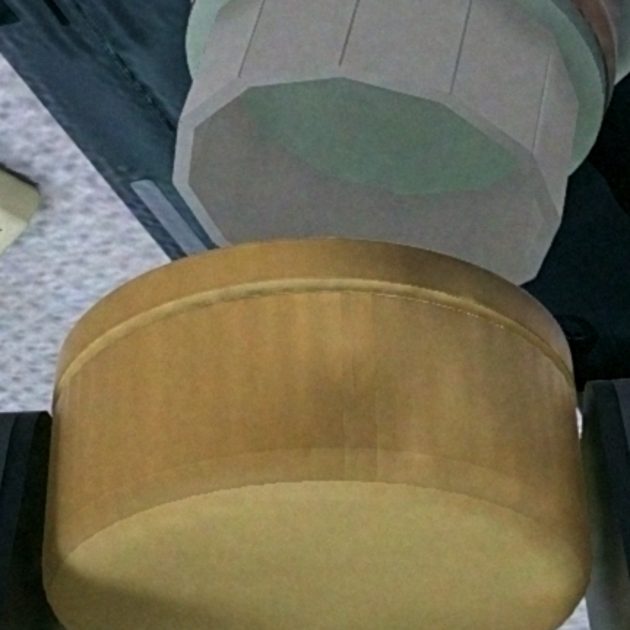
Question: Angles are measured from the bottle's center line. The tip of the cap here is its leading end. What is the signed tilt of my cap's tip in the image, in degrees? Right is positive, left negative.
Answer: -14°
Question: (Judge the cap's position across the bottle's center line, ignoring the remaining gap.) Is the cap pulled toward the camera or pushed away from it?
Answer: pulled
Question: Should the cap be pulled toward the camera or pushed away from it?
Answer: pushed
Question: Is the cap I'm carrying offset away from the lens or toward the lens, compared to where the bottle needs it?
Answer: It's offset toward the lens.
